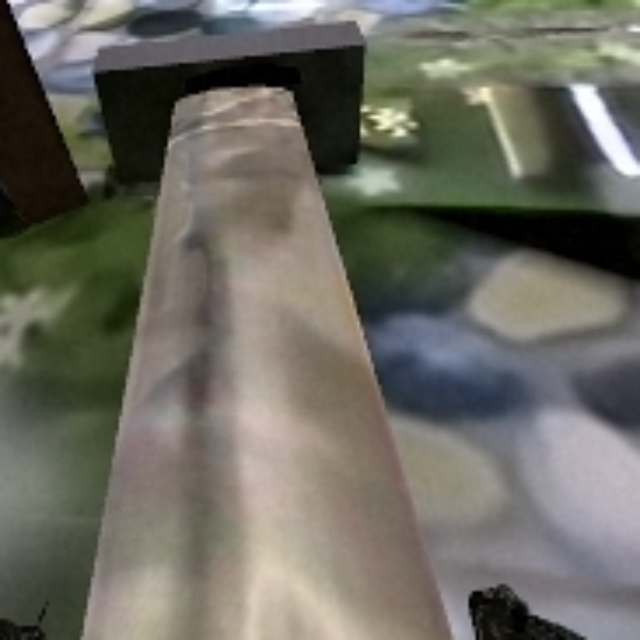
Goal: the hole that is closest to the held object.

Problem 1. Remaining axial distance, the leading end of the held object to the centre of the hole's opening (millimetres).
Can't tell exactly at this size: probably 0 to 28 mm. A closer look would settle it.
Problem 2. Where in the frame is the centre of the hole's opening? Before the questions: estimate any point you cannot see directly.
(242, 77)
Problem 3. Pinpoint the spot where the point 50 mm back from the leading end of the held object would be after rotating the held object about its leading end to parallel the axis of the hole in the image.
(237, 169)
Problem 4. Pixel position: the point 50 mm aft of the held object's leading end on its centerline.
(235, 144)
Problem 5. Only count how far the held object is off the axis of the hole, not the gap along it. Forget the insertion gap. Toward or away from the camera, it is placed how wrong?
Too far away from the camera
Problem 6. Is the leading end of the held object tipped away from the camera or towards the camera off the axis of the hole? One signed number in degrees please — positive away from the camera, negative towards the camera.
11
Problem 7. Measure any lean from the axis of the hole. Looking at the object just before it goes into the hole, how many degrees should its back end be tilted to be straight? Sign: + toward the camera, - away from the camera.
-11°
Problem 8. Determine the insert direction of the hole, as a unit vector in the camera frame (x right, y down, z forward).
[0.00, -0.68, 0.73]
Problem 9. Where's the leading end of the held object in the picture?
(232, 99)
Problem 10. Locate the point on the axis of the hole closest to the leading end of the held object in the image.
(243, 88)
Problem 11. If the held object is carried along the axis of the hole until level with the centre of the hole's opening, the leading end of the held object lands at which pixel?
(232, 88)
